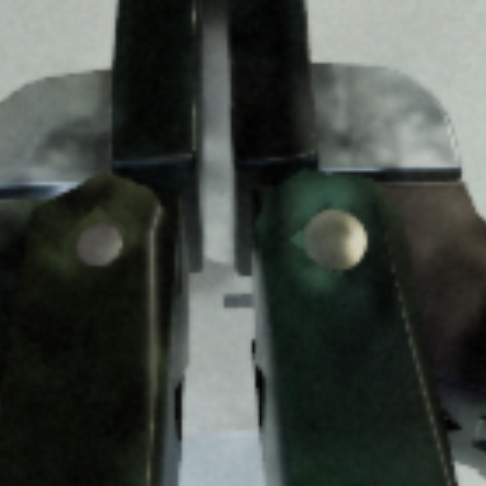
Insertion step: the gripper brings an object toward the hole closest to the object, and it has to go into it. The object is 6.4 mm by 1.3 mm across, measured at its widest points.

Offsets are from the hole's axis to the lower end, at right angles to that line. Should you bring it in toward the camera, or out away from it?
In toward the camera

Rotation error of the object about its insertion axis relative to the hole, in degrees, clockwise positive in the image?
+14.8

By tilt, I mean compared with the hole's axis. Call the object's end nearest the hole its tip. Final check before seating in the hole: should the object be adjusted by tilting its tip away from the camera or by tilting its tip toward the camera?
It should be adjusted by tilting its tip 10.8° toward the camera.

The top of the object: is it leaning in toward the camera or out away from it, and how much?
In toward the camera, 10.8 degrees

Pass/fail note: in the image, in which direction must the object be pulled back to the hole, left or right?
Right
